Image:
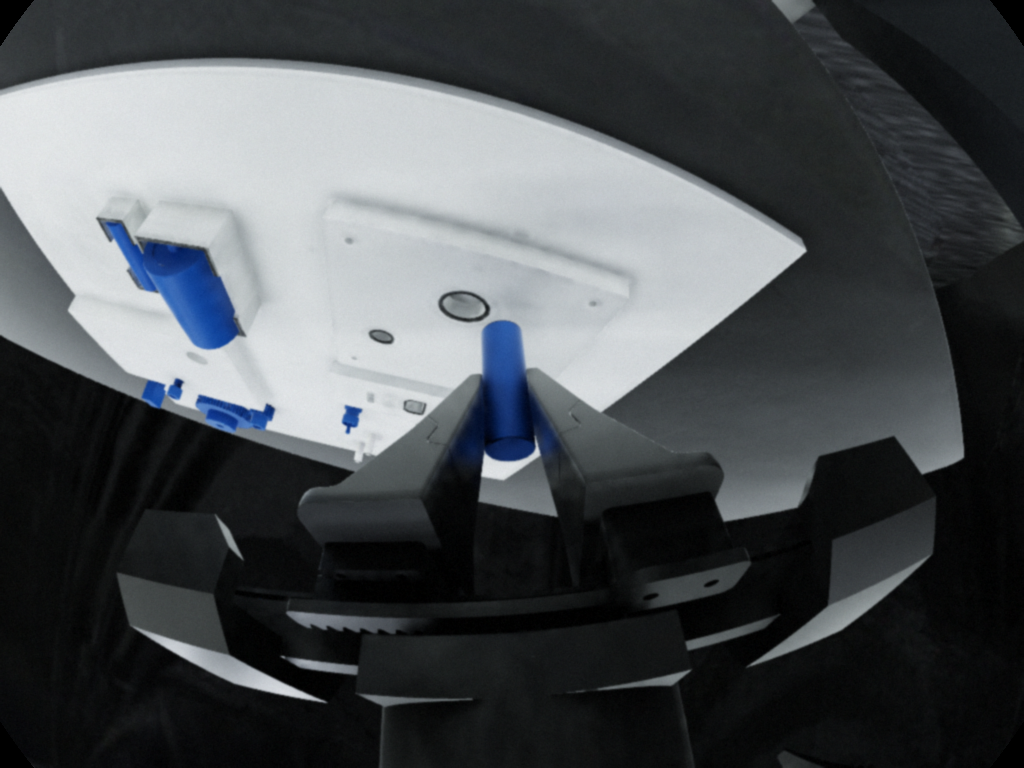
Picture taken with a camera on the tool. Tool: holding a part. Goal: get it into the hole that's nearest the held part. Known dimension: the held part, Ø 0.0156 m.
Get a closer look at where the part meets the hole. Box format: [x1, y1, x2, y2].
[410, 260, 630, 480]
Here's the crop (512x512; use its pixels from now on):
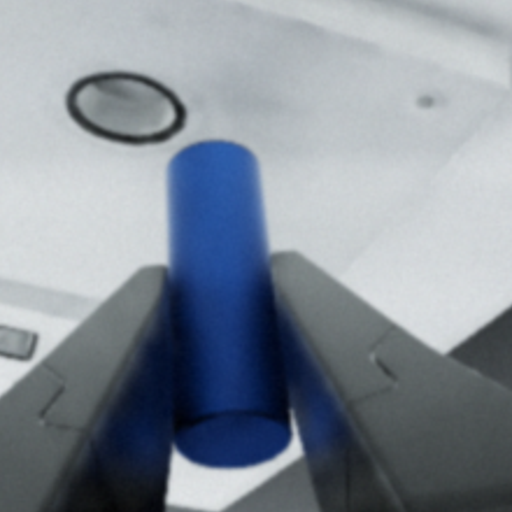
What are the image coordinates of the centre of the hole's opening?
(125, 109)
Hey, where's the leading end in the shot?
(213, 173)
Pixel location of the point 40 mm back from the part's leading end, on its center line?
(229, 385)
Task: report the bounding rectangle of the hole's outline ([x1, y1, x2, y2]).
[75, 78, 174, 138]
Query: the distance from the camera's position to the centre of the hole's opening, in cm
16.6 cm
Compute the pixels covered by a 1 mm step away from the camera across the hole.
3.5
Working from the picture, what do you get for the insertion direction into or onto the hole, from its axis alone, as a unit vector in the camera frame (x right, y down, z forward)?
[0.10, -0.89, 0.44]
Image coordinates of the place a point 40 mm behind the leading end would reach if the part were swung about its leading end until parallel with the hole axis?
(182, 408)
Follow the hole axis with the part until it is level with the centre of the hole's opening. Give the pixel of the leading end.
(220, 118)
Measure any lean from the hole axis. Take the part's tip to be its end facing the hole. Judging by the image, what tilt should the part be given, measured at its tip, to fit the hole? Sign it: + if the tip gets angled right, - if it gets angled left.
8°
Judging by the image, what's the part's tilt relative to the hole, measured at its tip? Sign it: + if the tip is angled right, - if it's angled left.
-8°
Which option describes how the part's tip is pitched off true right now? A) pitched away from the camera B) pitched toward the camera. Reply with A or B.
A
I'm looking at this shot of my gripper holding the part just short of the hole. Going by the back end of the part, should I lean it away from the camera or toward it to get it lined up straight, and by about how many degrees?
Away from the camera, 13°
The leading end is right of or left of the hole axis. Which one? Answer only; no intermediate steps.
right
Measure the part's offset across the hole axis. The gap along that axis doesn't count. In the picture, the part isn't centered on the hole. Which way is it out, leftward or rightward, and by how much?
Rightward, 15.9 mm
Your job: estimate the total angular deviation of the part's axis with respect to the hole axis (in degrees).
15°
